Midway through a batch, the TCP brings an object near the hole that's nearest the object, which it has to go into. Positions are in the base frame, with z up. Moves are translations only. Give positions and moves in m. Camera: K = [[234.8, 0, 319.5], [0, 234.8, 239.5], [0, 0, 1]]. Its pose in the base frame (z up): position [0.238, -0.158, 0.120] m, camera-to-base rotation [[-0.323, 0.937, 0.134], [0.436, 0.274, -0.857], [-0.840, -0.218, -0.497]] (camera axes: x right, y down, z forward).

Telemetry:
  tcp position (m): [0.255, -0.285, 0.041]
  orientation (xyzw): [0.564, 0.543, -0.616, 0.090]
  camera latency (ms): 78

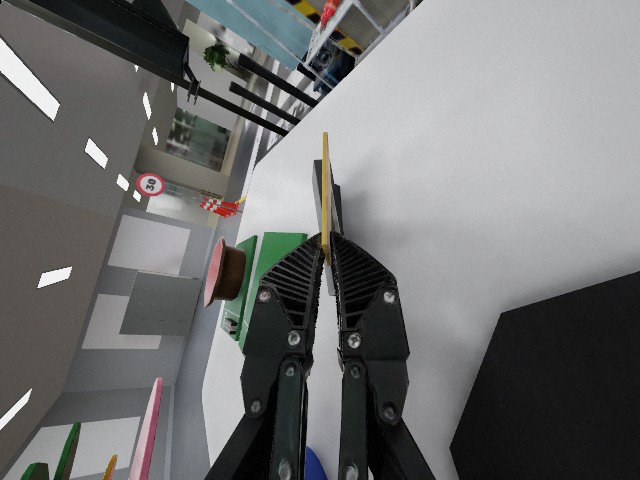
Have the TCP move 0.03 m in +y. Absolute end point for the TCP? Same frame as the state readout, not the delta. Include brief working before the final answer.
Now at [0.255, -0.285, 0.041]
Move by [0.000, 0.030, 0.000]
x: 0.255 + 0.000 = 0.255
y: -0.285 + 0.030 = -0.255
z: 0.041 + 0.000 = 0.041
Answer: [0.255, -0.255, 0.041]
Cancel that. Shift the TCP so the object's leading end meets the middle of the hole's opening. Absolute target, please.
[0.255, -0.287, 0.035]
